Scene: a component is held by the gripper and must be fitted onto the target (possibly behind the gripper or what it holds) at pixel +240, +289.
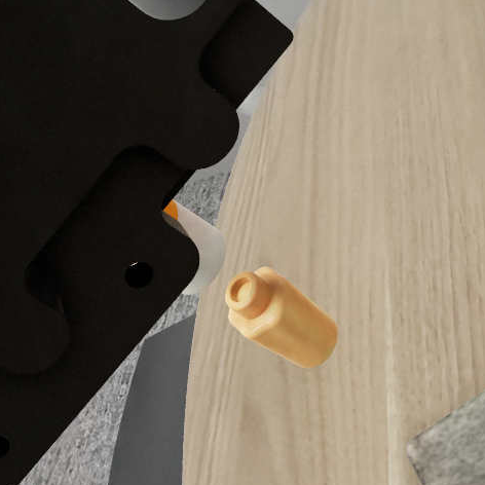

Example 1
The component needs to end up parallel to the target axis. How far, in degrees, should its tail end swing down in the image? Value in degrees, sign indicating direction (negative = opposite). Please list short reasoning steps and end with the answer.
Leading end at (198, 260)
10 mm back along its center line: (169, 242)
If it were straight, that would be at (169, 240)
The difference has a component of 1.5 px down in the image
At about 4.27 px/mm, that's 1.5 / 4.27 = 0.4 mm
Its tail end leans asin(0.4 / 10) = 2° that way, so its leading end points up in the image
So: -2

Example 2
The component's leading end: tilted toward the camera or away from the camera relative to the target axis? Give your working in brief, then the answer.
Leading end at (198, 260)
10 mm back along its center line: (169, 242)
If it were straight, that would be at (169, 240)
The difference has a component of 1.4 px toward the camera
At about 2.36 px/mm, that's 1.4 / 2.36 = 0.6 mm
Its tail end leans asin(0.6 / 10) = 3° that way, so its leading end points away from the camera
So: away

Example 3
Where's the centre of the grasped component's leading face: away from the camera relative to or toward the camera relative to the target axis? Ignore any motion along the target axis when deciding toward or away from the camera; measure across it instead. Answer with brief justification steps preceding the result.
Leading end at (198, 260), target at (240, 289)
Gap along the axis ≈ 18.2 mm
Pushed straight on, it lands at (249, 295)
Its miss has a component of 11.1 px toward the camera
Scale that way ≈ 2.68 px/mm
Offset = 11.1 / 2.68 = 4.1 mm
So: toward

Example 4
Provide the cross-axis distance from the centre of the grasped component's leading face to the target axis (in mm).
4.1 mm
